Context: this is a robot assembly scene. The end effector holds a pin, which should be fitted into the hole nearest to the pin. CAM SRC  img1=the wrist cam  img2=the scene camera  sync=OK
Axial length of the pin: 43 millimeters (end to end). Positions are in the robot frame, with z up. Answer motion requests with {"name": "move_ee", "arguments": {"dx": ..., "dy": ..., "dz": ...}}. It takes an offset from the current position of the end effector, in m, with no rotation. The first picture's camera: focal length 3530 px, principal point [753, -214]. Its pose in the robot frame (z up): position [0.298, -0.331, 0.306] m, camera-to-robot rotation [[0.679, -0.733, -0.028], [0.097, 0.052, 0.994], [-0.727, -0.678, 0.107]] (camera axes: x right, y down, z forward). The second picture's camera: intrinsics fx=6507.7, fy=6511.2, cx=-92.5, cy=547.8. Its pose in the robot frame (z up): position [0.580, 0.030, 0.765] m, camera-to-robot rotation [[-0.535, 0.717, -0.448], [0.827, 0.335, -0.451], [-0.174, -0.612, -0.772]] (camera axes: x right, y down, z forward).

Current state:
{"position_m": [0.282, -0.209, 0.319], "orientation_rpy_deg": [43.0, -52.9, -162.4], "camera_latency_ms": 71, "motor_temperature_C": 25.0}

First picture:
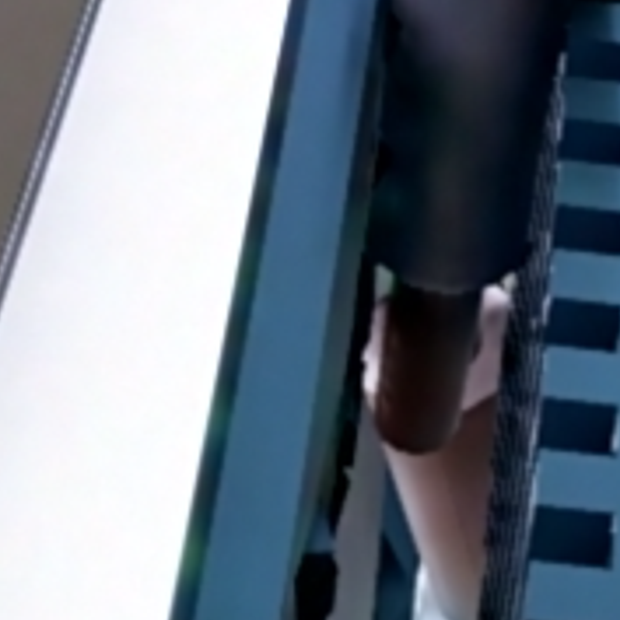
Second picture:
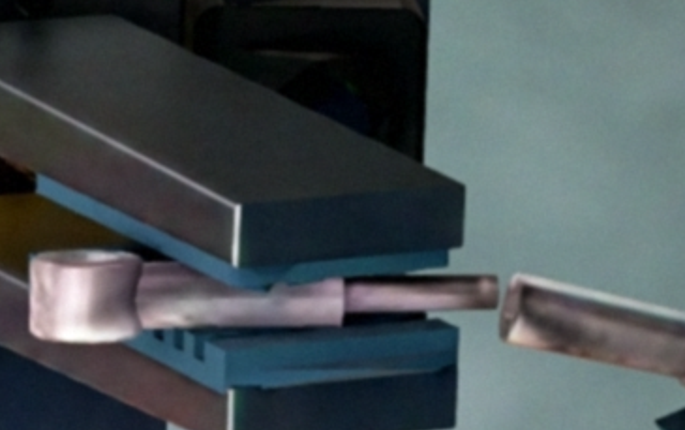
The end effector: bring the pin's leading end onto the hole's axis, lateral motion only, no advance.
{"name": "move_ee", "arguments": {"dx": 0.002, "dy": 0.002, "dz": 0.002}}
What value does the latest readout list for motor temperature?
25.0 C
